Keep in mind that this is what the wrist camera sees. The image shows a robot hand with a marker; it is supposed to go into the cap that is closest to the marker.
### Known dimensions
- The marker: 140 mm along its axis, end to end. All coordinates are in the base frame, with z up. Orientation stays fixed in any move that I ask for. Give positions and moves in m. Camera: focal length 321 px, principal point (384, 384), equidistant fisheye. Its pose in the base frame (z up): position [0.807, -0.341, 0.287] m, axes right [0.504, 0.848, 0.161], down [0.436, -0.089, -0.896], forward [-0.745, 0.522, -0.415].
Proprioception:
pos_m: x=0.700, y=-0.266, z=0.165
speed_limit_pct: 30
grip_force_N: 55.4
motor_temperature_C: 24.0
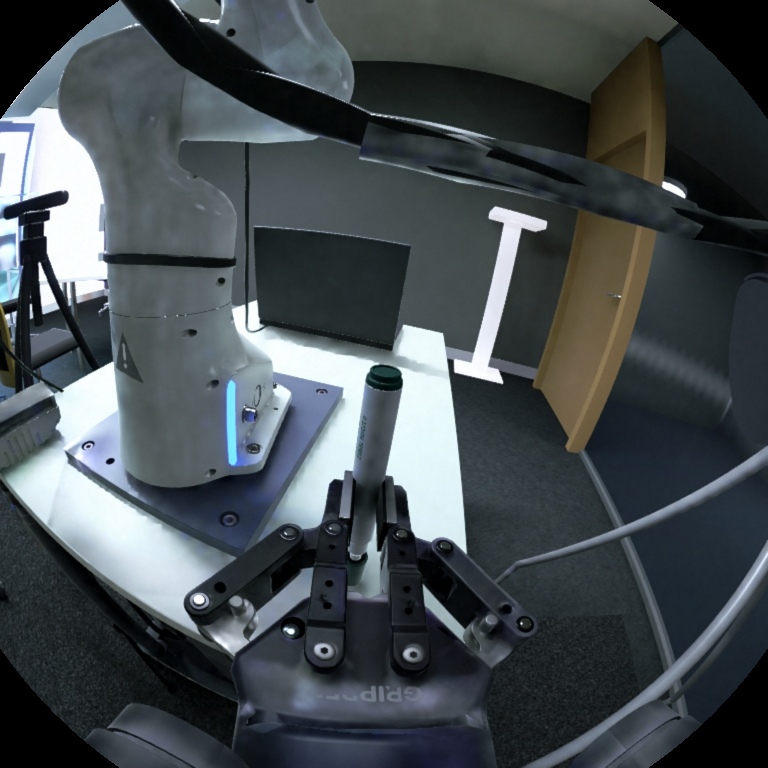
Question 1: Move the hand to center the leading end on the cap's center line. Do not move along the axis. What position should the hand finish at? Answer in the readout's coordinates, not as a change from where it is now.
x=0.695, y=-0.262, z=0.165
